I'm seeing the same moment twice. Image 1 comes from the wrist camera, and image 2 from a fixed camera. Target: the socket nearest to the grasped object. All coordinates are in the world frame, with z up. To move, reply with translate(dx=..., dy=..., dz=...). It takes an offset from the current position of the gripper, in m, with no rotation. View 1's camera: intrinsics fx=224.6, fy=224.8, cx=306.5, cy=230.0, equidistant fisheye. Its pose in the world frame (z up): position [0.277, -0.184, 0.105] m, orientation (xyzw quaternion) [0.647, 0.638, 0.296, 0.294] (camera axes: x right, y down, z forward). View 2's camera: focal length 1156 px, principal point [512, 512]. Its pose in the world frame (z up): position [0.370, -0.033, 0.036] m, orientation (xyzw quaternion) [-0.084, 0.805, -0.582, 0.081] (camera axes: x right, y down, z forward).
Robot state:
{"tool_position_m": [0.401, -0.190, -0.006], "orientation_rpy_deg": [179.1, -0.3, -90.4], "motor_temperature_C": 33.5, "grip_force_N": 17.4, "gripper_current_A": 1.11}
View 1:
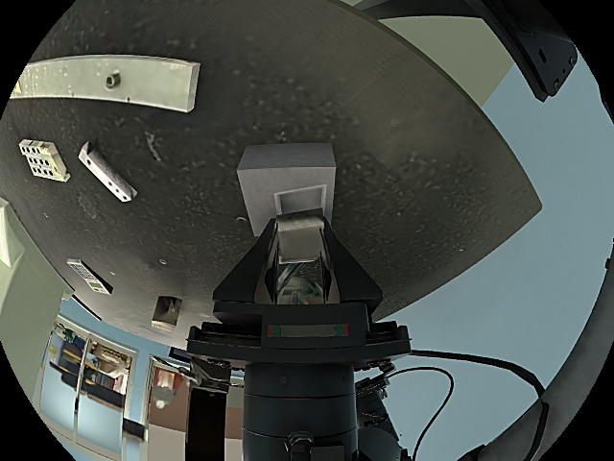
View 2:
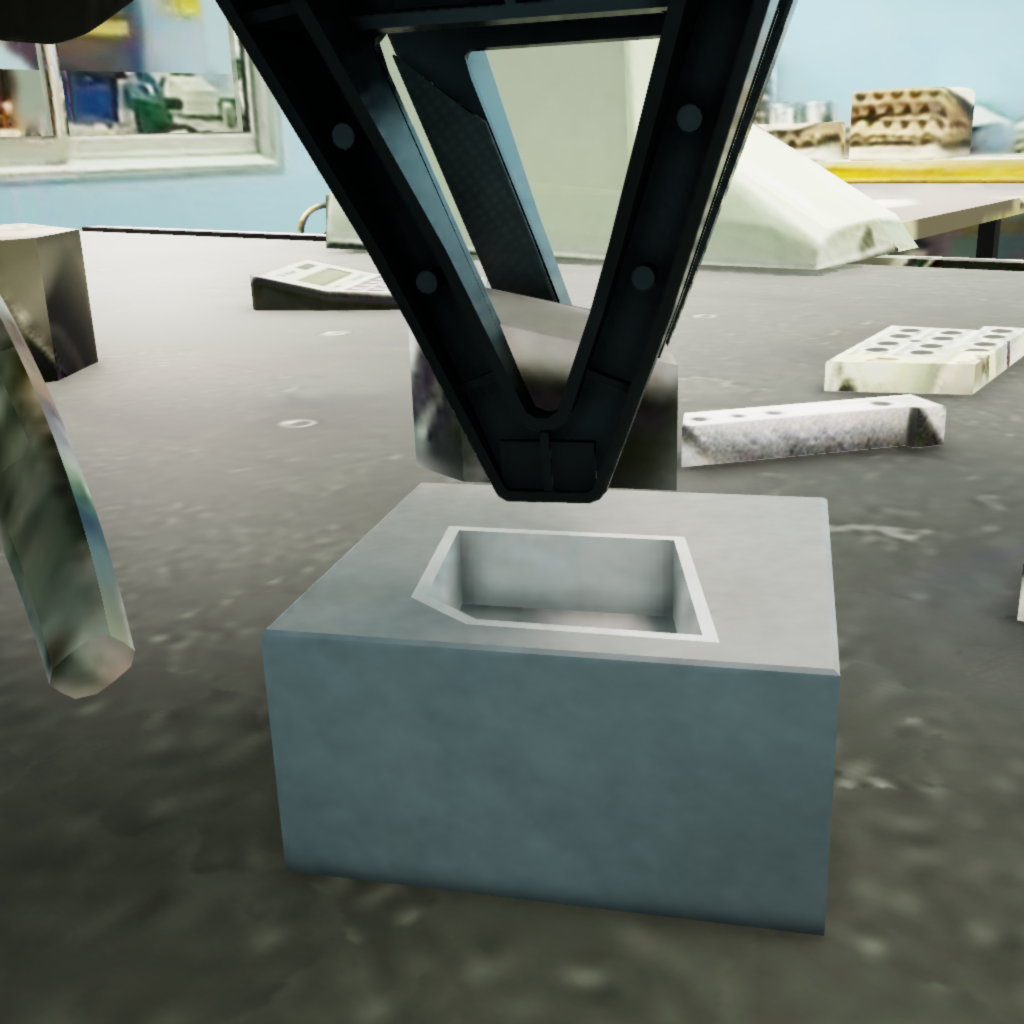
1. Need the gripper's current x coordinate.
0.401
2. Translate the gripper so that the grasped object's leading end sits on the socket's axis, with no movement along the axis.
translate(dx=-0.002, dy=0.000, dz=0.000)
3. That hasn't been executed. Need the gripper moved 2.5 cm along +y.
translate(dx=0.000, dy=0.025, dz=0.000)
